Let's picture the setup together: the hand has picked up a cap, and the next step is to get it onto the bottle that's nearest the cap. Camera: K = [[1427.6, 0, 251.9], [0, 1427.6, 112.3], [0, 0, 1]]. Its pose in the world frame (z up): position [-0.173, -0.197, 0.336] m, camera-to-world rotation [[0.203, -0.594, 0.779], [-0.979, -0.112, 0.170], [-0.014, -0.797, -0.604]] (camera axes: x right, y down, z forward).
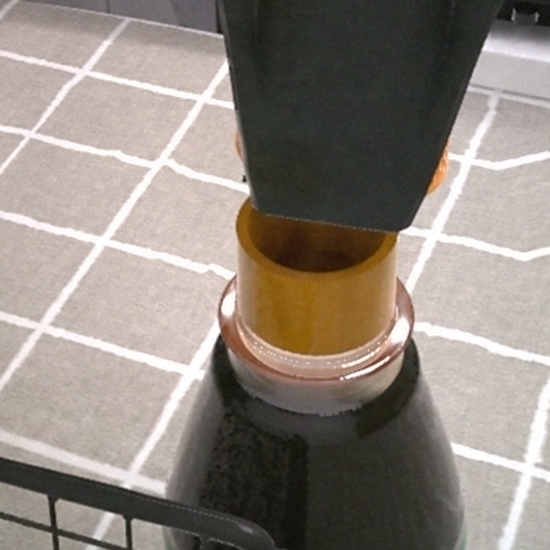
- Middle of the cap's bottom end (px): (340, 150)
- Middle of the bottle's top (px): (317, 224)
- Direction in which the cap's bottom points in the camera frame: [-0.10, 0.84, 0.53]
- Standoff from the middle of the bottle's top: 14 mm
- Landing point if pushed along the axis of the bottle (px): (338, 219)
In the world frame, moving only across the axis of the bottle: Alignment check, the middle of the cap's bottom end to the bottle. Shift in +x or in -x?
-x
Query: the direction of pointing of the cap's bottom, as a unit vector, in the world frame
[-0.11, 0.09, -0.99]
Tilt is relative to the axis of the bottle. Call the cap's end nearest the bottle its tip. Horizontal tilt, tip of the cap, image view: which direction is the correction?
Right
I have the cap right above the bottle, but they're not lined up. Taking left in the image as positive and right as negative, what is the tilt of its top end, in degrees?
-6°
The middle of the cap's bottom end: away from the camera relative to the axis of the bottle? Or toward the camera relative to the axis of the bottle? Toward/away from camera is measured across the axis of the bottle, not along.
Away
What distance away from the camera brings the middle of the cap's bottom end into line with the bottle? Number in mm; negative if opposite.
-1
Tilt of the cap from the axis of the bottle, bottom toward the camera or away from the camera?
Toward
